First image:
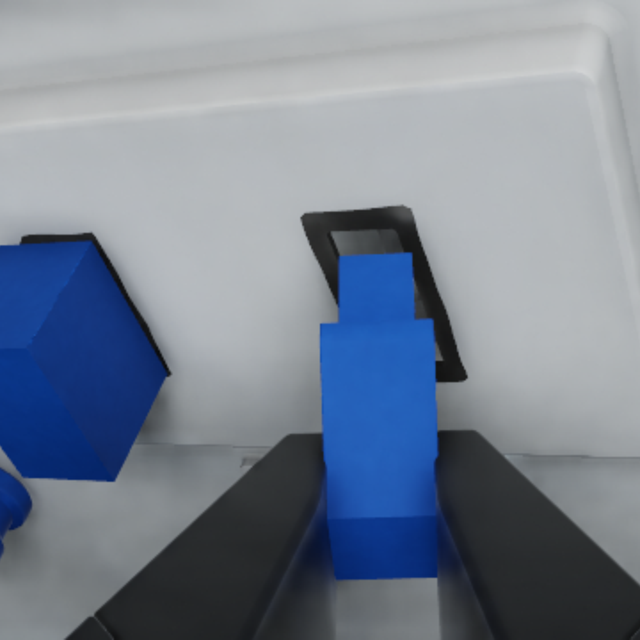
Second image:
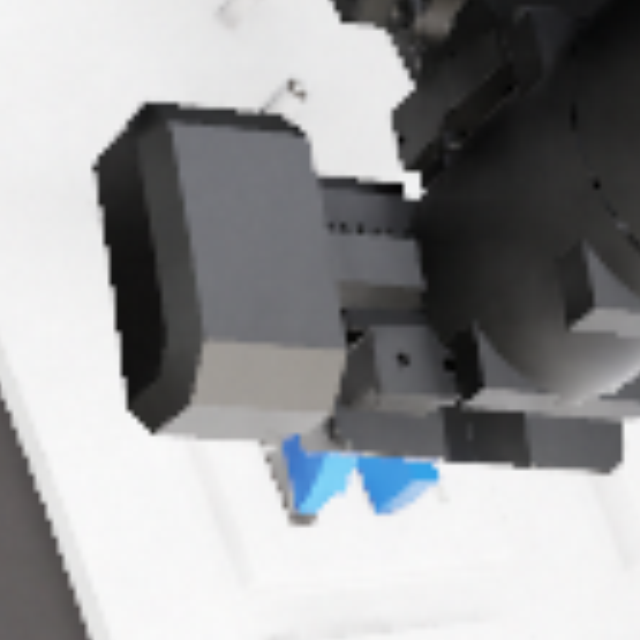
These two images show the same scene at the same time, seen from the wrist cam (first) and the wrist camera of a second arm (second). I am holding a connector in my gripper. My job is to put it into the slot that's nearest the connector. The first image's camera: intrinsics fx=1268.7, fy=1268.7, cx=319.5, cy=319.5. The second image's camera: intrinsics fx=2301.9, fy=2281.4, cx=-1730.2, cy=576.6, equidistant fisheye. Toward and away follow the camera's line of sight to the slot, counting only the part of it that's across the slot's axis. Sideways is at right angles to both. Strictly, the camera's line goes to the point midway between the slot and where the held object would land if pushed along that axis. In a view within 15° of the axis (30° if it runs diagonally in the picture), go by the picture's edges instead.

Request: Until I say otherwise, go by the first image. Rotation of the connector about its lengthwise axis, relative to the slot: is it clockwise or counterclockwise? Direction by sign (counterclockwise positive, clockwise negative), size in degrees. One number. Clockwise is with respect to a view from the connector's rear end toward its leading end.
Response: -15
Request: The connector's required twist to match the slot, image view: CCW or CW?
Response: CCW
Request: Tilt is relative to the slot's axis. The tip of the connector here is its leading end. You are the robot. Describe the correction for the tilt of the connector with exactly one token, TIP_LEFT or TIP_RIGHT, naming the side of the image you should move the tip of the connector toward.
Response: TIP_RIGHT
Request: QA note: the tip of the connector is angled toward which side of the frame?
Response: Left
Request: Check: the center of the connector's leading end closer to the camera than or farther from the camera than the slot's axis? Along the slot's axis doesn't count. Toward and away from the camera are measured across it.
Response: Closer
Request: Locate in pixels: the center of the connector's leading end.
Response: (379, 320)
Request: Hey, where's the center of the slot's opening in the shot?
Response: (387, 301)
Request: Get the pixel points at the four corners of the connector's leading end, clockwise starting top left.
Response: (338, 255), (412, 252), (415, 379), (350, 381)
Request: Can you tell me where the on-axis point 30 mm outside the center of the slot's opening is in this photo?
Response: (299, 545)
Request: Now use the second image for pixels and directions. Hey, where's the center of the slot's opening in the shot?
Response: (287, 479)
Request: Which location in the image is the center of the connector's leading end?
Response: (300, 478)
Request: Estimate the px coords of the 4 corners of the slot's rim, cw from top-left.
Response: (263, 443), (281, 442), (310, 515), (292, 516)
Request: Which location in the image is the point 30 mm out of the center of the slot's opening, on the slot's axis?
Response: (363, 416)
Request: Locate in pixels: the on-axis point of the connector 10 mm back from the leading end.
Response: (317, 455)
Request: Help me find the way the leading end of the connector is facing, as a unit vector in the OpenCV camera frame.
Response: [0.29, 0.49, 0.82]
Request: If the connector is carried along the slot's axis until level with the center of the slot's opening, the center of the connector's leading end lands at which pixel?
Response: (287, 488)
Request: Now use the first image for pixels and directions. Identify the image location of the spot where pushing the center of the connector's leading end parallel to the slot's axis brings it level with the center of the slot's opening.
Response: (392, 284)
